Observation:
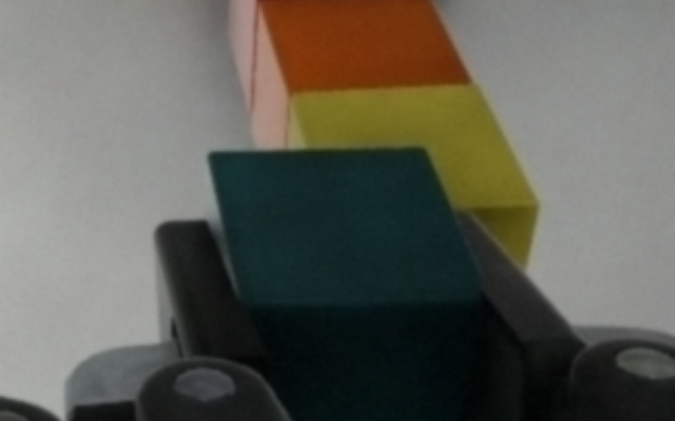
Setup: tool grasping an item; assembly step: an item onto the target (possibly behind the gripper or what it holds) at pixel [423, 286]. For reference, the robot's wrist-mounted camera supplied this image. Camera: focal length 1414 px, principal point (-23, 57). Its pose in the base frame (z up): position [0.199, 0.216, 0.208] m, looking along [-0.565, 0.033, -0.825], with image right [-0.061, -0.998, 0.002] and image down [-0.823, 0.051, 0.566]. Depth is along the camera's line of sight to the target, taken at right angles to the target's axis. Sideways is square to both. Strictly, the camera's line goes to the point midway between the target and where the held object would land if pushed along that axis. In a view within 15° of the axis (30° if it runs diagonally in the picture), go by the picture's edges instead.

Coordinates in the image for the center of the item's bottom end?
(304, 230)
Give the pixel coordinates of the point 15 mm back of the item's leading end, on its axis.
(331, 319)
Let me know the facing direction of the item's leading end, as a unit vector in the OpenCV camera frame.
[-0.01, -0.56, 0.83]
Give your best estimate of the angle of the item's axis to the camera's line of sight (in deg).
43
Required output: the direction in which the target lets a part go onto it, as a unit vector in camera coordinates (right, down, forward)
[0.00, -0.57, 0.82]
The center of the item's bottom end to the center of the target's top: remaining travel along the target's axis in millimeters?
2.2 mm
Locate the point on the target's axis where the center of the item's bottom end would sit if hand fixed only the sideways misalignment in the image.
(427, 299)
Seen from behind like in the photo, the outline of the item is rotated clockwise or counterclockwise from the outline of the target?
clockwise
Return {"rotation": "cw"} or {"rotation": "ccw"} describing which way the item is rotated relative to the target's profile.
{"rotation": "cw"}
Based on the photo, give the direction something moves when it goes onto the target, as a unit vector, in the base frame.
[0.00, 0.00, -1.00]
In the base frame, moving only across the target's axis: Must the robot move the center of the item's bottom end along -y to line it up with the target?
yes
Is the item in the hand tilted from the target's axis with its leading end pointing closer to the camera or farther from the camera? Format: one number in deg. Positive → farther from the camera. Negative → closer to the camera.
1
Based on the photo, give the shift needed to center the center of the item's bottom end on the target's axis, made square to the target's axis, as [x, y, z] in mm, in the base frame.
[-12.3, -16.1, 0.0]
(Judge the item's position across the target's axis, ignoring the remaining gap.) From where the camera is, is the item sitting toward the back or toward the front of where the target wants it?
front
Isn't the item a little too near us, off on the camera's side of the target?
Yes
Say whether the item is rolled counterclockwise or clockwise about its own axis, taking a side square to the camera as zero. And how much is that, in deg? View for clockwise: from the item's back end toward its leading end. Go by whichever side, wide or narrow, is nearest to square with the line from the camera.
18 degrees clockwise
